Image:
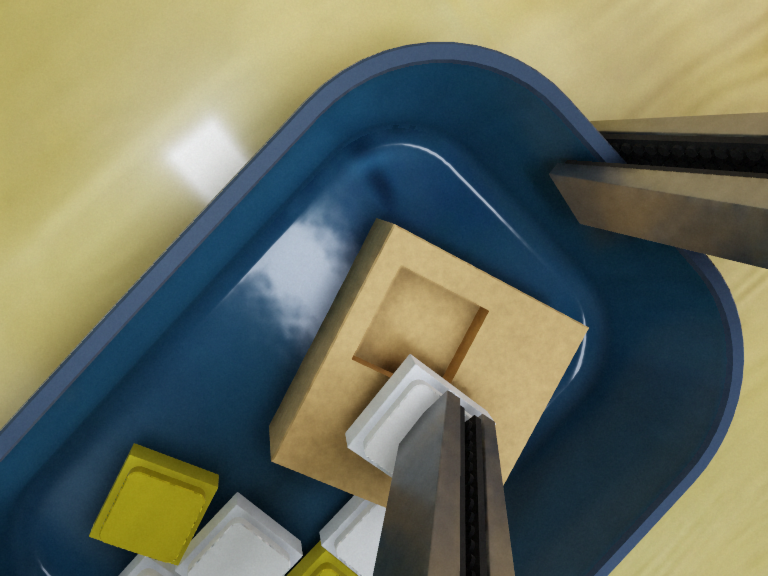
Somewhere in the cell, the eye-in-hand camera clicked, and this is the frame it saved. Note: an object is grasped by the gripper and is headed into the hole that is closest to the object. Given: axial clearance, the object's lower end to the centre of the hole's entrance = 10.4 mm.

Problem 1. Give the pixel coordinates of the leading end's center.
[416, 421]

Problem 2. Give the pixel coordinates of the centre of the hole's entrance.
[421, 334]

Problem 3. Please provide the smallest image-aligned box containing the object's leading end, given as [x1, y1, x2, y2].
[344, 353, 487, 487]

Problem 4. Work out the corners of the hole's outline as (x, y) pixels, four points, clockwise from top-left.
[400, 264], [489, 310], [441, 401], [351, 359]

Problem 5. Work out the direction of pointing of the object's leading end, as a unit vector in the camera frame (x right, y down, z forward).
[-0.12, -0.21, 0.97]

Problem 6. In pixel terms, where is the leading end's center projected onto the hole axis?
[430, 342]

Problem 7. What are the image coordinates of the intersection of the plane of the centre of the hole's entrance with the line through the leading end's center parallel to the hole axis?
[408, 410]

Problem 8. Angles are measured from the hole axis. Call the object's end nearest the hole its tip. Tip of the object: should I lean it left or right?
Left.

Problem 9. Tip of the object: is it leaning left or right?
Right.

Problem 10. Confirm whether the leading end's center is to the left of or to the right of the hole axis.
Left

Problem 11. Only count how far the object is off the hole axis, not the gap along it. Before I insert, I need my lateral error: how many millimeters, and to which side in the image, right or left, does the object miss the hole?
3.9 mm, left

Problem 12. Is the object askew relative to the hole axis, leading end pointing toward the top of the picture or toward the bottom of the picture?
Up

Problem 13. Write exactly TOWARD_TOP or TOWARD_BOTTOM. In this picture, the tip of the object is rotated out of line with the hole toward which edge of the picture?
TOWARD_TOP

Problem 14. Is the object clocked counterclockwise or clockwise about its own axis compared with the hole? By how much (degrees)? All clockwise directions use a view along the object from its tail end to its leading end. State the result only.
Clockwise, 10 degrees

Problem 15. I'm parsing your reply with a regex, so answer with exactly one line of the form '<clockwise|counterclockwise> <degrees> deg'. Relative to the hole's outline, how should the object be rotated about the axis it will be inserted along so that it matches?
counterclockwise 10 deg

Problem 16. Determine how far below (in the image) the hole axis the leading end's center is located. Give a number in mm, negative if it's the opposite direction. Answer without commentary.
24.5

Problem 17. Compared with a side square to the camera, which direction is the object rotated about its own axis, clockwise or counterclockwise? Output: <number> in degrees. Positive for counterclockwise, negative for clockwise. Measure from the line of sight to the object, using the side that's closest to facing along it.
29
